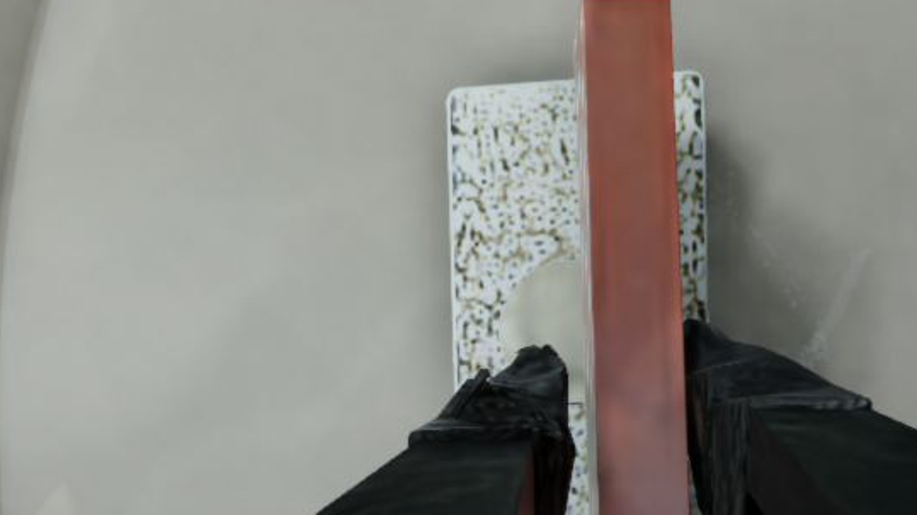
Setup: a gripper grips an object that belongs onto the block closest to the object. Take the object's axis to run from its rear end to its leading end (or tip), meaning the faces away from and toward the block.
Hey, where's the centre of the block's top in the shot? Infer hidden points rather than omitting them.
(578, 323)
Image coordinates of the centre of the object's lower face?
(620, 332)
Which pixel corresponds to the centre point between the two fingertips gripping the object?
(627, 359)
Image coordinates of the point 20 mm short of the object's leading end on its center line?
(634, 335)
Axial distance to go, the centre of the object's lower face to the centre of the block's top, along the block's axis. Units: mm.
Can't tell exactly when looking along the axis: roughly 10 to 28 mm. A look from the side would settle it.
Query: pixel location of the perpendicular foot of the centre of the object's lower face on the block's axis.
(584, 323)
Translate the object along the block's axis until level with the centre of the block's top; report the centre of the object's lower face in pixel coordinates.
(611, 331)
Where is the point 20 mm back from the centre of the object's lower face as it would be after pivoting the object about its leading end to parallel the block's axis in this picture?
(634, 334)
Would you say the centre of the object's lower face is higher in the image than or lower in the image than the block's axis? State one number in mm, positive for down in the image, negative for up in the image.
1
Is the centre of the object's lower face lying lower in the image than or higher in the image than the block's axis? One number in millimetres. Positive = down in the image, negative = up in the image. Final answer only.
1
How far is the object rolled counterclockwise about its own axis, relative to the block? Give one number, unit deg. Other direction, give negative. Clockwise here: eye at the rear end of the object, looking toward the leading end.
1.2
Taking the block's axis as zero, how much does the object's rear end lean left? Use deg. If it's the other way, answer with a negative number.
0.0
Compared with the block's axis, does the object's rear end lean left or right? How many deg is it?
0.0 degrees
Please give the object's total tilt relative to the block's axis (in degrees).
0.3 degrees
